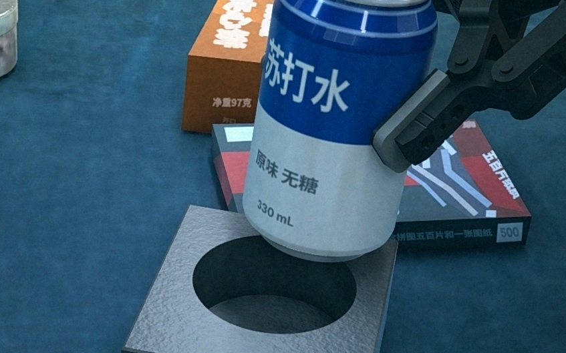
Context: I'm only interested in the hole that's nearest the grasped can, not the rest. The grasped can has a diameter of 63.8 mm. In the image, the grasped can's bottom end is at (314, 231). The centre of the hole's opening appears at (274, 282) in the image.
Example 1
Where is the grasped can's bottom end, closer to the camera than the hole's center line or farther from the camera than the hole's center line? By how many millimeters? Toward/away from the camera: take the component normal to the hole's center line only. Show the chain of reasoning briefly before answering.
Bottom at (314, 231), hole at (274, 282)
Gap along the axis ≈ 10.6 mm
Pushed straight in, it lands at (312, 252)
Its miss has a component of 33.2 px farther from the camera
Scale that way ≈ 1.41 px/mm
Offset = 33.2 / 1.41 = 23.5 mm
Answer: Farther, 23.5 mm
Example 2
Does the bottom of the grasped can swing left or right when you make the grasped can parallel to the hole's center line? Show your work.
Bottom at (314, 231)
50 mm back along its center line: (335, 124)
If it were straight, that would be at (326, 128)
The difference has a component of 8.3 px right
At about 2.52 px/mm, that's 8.3 / 2.52 = 3.3 mm
Its upper end leans asin(3.3 / 50) = 4° that way, so its bottom points left
Answer: Right
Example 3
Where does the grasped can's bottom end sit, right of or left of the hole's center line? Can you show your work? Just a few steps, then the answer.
Bottom at (314, 231), hole at (274, 282)
Gap along the axis ≈ 10.6 mm
Pushed straight in, it lands at (312, 252)
Its miss has a component of 34.4 px right
Scale that way ≈ 2.42 px/mm
Offset = 34.4 / 2.42 = 14.2 mm
Answer: Right
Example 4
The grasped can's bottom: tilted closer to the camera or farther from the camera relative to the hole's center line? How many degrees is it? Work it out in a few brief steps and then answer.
If it were straight, the grasped can would be seen about 56° from end-on
It's seen about 60° from end-on
Its upper end leans 60 - 56 = 4° farther from the camera, so its bottom points closer to the camera
Answer: Closer, 4°
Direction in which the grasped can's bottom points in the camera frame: [-0.16, 0.86, 0.49]
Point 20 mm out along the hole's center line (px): (278, 241)
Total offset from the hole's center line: 27.5 mm
